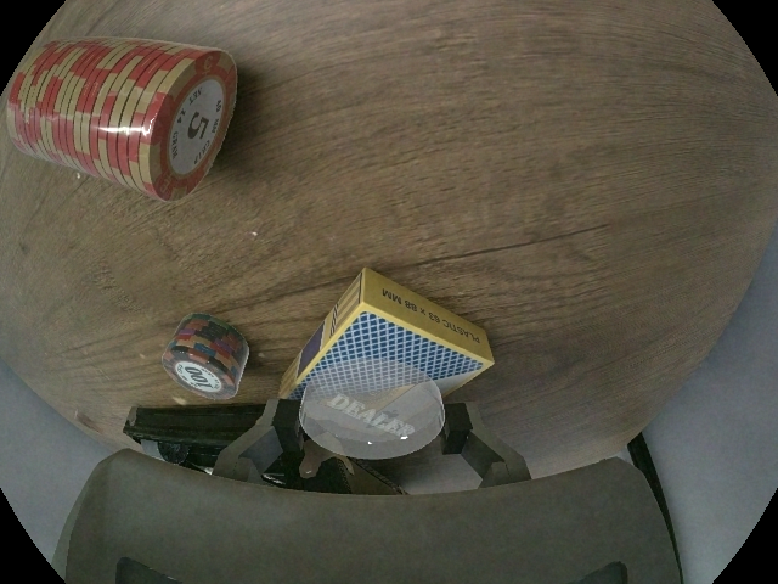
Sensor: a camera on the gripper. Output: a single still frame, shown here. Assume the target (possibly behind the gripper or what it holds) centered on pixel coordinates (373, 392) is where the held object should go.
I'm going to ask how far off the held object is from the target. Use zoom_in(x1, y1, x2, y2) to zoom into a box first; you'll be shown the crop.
zoom_in(160, 170, 540, 550)
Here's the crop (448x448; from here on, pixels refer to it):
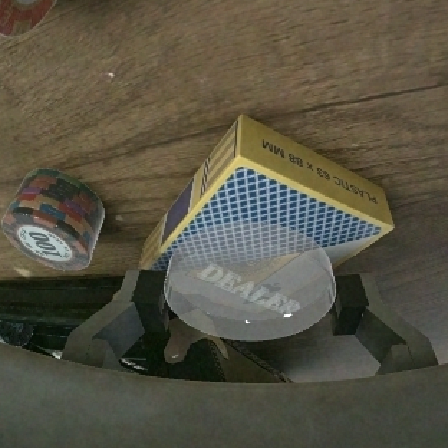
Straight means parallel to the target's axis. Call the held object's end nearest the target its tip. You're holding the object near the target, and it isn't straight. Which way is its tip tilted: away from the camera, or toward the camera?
away
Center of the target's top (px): (251, 261)
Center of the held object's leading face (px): (250, 279)
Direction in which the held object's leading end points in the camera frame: [-0.03, -0.50, 0.86]
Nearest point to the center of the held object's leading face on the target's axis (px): (250, 280)
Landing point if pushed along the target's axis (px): (250, 260)
